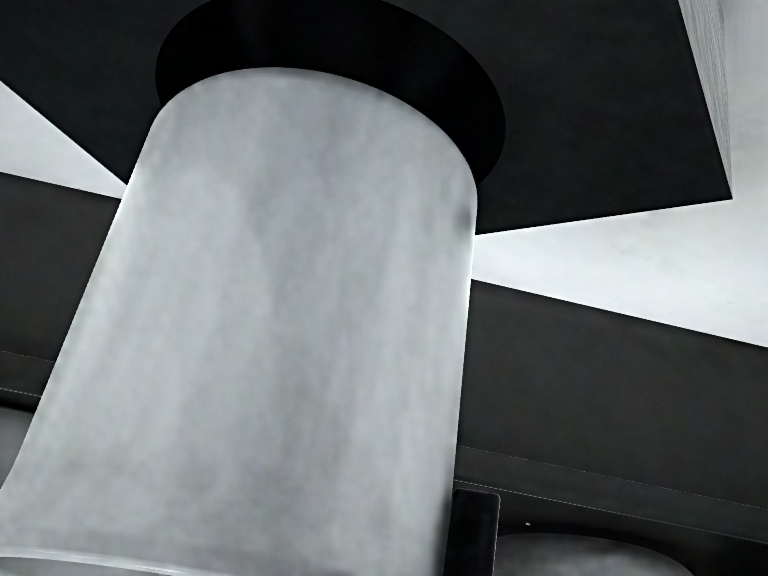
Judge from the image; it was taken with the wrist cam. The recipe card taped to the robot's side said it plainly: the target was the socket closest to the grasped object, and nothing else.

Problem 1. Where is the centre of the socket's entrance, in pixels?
[329, 121]
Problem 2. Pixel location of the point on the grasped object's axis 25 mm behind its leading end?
[291, 279]
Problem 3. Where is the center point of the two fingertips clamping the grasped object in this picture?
[439, 519]
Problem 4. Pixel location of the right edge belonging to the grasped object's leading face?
[464, 203]
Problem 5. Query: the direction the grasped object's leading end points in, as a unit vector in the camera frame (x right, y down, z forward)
[0.16, -0.88, 0.45]
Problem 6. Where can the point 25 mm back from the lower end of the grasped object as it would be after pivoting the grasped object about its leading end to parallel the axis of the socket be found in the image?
[292, 278]
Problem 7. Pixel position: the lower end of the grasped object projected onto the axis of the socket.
[321, 158]
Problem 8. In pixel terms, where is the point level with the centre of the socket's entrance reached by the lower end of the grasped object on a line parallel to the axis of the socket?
[325, 130]
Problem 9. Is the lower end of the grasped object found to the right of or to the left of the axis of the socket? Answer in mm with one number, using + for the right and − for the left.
-0.3
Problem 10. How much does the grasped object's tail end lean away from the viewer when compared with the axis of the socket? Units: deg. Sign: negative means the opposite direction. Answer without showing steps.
1
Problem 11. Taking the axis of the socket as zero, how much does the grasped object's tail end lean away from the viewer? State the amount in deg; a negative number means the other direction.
1
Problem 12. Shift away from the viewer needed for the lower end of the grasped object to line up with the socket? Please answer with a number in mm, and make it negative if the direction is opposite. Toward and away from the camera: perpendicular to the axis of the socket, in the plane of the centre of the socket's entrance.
-3.0
